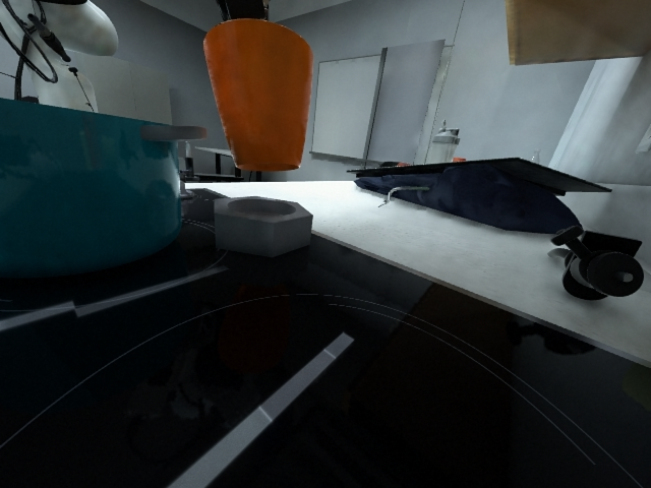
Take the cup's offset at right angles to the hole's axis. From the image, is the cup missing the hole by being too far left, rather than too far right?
No
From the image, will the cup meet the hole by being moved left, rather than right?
Yes
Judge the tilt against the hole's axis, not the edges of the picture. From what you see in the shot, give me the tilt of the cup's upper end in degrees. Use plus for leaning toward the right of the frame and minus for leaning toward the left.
-6°
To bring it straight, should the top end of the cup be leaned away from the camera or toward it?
Lean it 12 degrees toward the camera.
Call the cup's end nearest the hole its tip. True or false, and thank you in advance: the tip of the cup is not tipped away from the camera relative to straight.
True
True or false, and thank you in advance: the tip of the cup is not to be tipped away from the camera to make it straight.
False
